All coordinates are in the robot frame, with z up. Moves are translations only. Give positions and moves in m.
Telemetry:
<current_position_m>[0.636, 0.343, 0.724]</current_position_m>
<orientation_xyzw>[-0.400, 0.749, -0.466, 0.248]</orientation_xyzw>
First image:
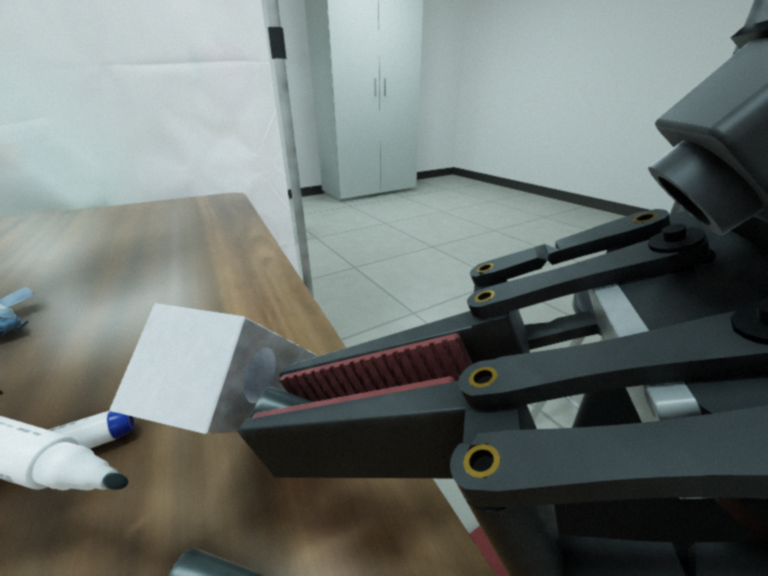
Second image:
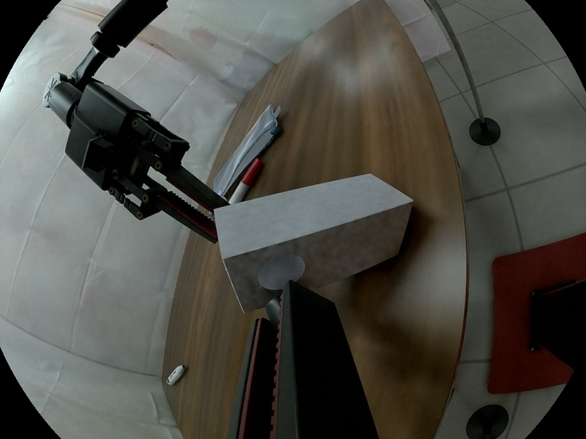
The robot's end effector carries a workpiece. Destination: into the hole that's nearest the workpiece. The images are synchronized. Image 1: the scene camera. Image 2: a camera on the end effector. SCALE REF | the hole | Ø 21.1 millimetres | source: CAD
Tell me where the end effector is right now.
[0.636, 0.343, 0.724]
